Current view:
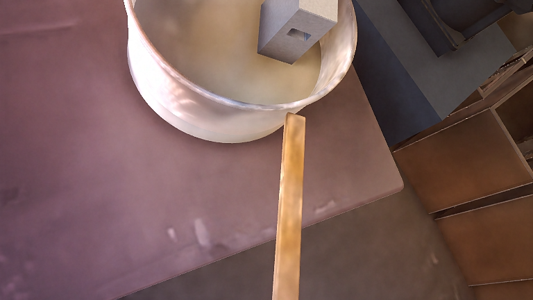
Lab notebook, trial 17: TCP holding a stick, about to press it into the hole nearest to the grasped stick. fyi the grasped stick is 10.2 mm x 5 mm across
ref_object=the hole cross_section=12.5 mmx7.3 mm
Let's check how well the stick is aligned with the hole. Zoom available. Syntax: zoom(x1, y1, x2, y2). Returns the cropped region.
zoom(180, 0, 400, 220)
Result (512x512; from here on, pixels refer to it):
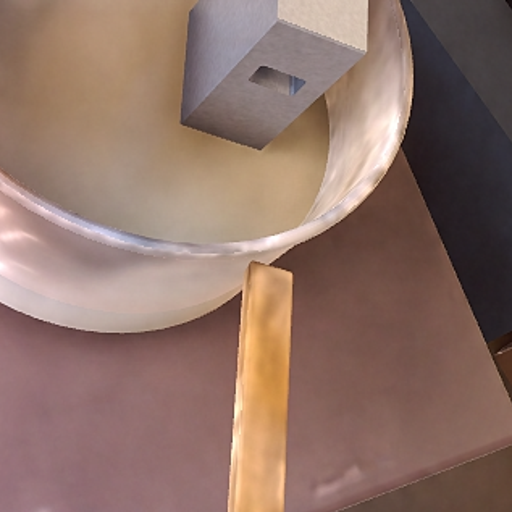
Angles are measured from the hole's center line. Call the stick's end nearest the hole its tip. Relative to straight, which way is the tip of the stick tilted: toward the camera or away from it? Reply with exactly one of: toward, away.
away
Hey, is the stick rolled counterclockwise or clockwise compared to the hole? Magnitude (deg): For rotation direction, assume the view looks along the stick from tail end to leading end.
Counterclockwise, 6.4°
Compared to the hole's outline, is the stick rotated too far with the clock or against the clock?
against
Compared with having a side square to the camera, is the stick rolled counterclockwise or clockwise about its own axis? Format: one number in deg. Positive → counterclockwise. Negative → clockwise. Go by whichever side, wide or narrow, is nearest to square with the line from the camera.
-21.9
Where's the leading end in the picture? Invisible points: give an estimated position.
(268, 271)
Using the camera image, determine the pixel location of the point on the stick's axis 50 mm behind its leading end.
(257, 469)
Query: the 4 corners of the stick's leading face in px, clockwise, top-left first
(251, 258), (294, 271), (285, 284), (242, 271)
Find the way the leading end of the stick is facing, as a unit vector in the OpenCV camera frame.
[0.07, -0.81, 0.59]
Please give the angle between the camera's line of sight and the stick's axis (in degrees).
50.4°
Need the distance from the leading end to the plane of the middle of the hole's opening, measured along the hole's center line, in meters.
0.051 m
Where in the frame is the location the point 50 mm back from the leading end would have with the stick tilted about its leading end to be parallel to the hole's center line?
(257, 493)
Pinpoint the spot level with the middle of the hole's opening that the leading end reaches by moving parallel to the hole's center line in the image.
(277, 76)
